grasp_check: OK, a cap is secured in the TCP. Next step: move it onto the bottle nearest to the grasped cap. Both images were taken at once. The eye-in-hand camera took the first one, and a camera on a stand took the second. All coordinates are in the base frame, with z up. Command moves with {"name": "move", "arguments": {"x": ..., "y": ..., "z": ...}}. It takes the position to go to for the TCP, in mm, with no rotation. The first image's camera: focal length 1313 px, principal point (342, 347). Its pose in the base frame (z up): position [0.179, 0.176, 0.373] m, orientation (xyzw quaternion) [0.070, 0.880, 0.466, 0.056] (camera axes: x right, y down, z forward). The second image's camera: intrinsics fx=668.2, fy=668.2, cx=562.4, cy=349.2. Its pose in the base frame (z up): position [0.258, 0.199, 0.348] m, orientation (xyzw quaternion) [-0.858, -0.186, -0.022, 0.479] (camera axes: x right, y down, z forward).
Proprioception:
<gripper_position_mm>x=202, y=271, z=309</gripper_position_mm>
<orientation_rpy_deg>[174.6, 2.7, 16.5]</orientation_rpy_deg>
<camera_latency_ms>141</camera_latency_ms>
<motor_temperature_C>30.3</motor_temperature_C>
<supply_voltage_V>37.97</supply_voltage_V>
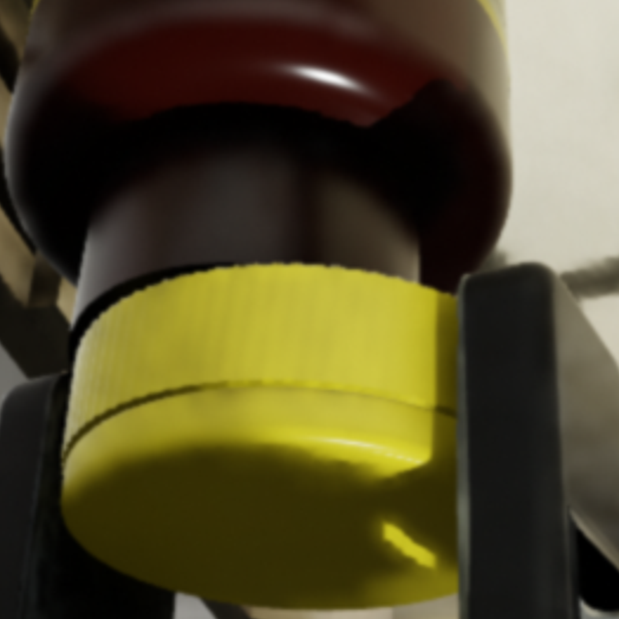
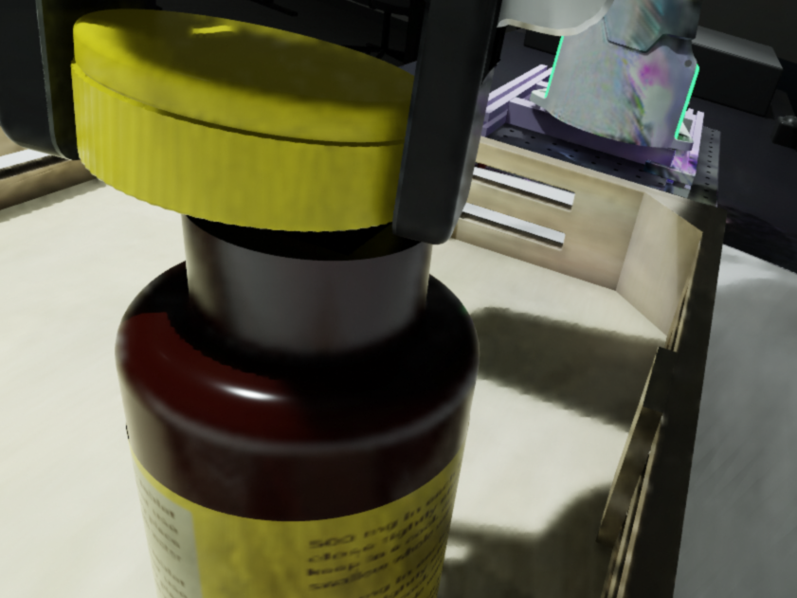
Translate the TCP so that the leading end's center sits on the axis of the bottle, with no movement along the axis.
{"name": "move", "arguments": {"x": 208, "y": 273, "z": 309}}
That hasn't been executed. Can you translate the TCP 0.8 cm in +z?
{"name": "move", "arguments": {"x": 202, "y": 271, "z": 317}}
